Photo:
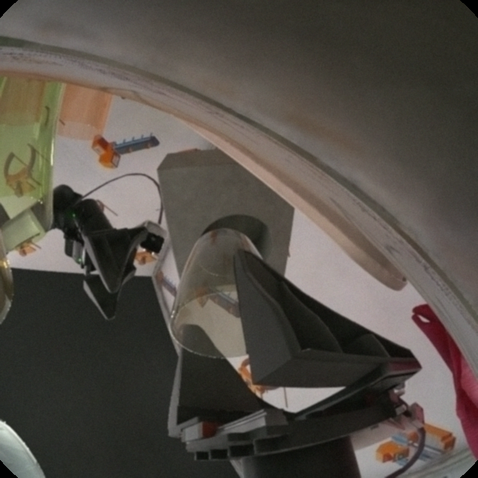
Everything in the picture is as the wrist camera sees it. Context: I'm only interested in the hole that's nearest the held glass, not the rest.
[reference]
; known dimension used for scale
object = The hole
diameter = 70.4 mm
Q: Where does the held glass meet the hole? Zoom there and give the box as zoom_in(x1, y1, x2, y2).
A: zoom_in(140, 140, 370, 370)
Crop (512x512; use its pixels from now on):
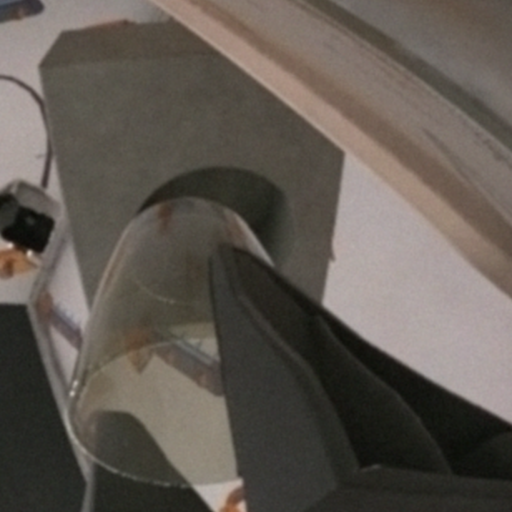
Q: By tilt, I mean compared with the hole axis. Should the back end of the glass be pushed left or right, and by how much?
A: Right, 2.0°
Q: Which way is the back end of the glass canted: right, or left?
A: It's canted left.
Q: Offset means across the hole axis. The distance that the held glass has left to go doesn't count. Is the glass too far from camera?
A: No
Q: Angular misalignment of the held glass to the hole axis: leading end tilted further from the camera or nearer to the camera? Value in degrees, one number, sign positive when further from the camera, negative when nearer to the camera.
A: 2.8
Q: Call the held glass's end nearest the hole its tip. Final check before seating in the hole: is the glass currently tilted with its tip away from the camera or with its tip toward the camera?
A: It is tilted with its tip 2.8° away from the camera.
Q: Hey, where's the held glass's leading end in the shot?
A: x=187, y=256
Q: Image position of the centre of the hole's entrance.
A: x=214, y=240
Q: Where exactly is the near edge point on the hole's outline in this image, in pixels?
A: x=204, y=167
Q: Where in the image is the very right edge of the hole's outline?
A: x=296, y=226
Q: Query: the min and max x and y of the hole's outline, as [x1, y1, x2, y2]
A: [131, 166, 296, 300]
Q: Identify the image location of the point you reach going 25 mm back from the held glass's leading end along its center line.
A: x=189, y=298
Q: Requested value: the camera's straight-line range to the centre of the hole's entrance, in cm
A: 21.0 cm
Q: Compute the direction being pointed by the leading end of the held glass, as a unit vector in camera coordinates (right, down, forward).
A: [-0.09, -0.54, 0.84]
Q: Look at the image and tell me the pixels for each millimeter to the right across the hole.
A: 2.4
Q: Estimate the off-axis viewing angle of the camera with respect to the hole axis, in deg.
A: 37.8 deg
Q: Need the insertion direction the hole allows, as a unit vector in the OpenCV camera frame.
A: [-0.13, -0.57, 0.81]
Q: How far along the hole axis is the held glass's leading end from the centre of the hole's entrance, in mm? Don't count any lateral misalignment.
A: 13.1 mm
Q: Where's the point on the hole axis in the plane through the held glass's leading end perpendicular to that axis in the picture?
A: x=218, y=260
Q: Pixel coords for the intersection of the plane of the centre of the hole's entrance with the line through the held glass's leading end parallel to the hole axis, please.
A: x=184, y=237
